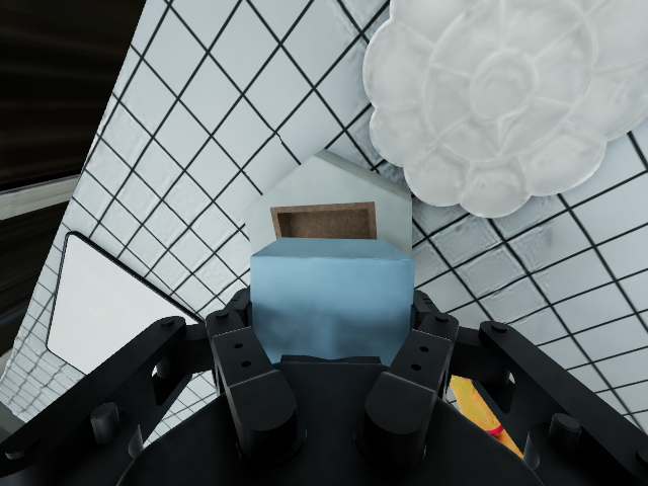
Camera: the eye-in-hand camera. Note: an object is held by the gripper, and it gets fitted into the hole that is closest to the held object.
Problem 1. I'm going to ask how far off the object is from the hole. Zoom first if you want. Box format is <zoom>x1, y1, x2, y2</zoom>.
<zoom>190, 140, 460, 410</zoom>
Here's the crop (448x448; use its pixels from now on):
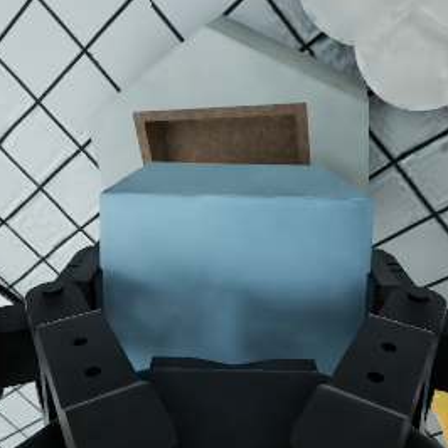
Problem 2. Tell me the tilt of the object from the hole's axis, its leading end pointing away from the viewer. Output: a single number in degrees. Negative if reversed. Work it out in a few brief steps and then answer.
Leading end at [233, 247]
50 mm back along its center line: [233, 294]
If it were straight, that would be at [201, 335]
The difference has a component of 41.6 px toward the viewer
At about 2.28 px/mm, that's 41.6 / 2.28 = 18.2 mm
Its rear end leans asin(18.2 / 50) = 21° that way, so its leading end points away from the viewer
=> 21
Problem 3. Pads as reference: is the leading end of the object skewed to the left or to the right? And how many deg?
0°
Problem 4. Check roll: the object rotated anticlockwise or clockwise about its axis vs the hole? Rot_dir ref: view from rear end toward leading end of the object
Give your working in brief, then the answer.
Across its leading end, its midline runs from [149, 244] to [319, 249]
Matched to the hole, that would run from [149, 253] to [319, 240]
So it's rolled about 6° clockwise
=> Clockwise
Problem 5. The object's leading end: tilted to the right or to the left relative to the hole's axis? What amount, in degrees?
Left, 5°
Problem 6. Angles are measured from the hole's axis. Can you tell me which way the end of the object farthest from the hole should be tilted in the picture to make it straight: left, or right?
Left
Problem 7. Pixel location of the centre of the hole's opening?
[225, 187]
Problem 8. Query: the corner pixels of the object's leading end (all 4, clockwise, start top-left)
[149, 161], [323, 165], [315, 329], [149, 324]
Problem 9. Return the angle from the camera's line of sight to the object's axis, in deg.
17°
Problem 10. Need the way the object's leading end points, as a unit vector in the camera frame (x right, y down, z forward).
[0.02, -0.13, 0.99]
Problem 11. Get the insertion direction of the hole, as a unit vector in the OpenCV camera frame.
[0.23, -0.43, 0.87]
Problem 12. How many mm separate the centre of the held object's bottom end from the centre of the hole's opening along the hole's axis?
42.3 mm
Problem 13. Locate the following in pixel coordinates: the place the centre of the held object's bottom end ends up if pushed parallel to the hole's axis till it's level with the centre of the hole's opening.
[251, 198]
